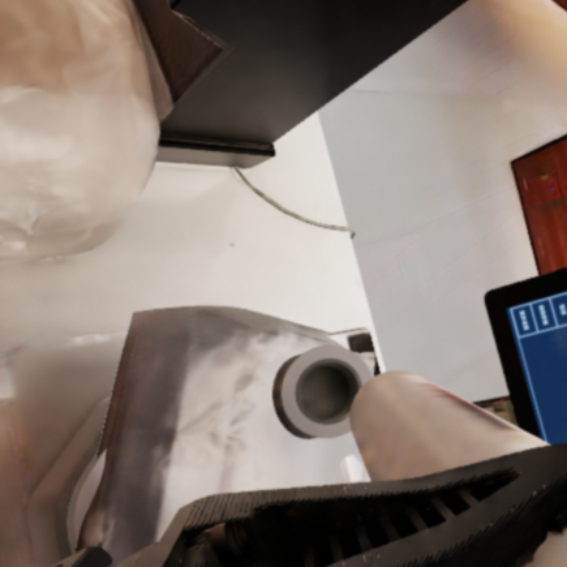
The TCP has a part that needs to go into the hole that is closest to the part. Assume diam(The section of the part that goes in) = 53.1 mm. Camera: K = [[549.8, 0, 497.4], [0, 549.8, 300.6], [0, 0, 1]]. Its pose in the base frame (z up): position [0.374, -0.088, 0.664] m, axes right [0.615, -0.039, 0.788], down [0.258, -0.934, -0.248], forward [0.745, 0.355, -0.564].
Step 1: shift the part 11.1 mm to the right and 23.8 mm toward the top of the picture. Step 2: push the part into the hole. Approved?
Not yet. Tilt the part's tail end 9.6° to the right and 10.1° toward the top of the picture, pivoting on its leading end. Then make that move, and slide it straight in.

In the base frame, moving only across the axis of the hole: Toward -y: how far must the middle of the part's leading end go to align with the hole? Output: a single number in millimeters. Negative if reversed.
-23.9

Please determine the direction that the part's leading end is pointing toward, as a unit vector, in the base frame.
[0.51, 0.33, -0.80]

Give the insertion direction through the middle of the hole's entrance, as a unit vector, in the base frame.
[0.38, 0.15, -0.91]
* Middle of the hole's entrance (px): (329, 391)
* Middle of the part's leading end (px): (395, 414)
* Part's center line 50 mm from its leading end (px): (410, 430)
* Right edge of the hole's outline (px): (358, 391)
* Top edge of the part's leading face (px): (398, 369)
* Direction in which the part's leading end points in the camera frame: [-0.33, 0.02, 0.94]

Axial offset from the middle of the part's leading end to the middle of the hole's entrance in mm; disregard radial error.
Hard to tell when looking along the axis: probably 194 to 252 mm. A look from the side would settle it.
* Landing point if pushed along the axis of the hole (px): (316, 416)
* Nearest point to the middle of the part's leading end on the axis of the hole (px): (414, 374)
